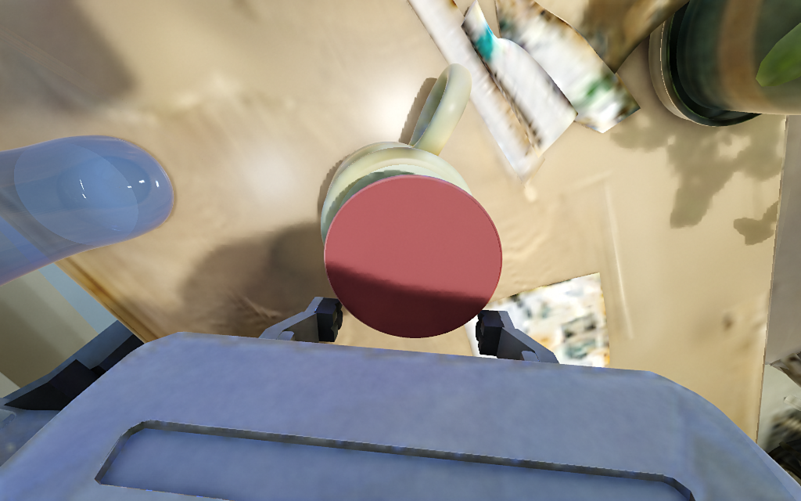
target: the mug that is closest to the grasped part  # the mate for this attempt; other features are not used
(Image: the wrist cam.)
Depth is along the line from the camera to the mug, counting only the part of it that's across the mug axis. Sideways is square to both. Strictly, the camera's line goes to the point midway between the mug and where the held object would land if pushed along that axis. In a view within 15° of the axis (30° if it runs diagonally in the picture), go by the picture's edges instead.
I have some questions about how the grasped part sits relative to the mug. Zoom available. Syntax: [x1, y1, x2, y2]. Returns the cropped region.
[220, 20, 560, 360]
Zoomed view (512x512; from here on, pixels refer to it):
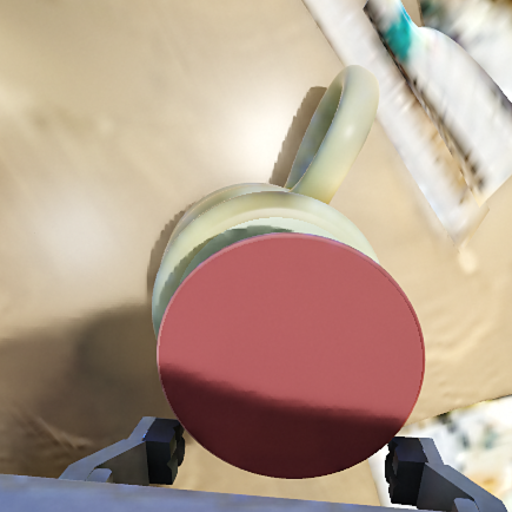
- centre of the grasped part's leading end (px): (288, 366)
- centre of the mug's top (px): (274, 320)
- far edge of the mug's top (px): (310, 411)
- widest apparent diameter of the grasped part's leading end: 264 px
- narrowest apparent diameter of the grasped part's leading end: 240 px
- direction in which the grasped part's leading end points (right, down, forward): [0.08, -0.38, 0.92]
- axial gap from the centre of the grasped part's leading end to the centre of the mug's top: 36 mm
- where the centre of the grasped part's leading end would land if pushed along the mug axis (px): (274, 330)
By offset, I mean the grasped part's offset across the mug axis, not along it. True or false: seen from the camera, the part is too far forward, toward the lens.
False
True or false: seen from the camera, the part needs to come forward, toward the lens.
True
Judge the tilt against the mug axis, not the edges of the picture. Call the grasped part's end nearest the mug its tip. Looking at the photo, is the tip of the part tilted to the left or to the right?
To the right.
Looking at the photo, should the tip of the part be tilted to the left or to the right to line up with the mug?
To the left.
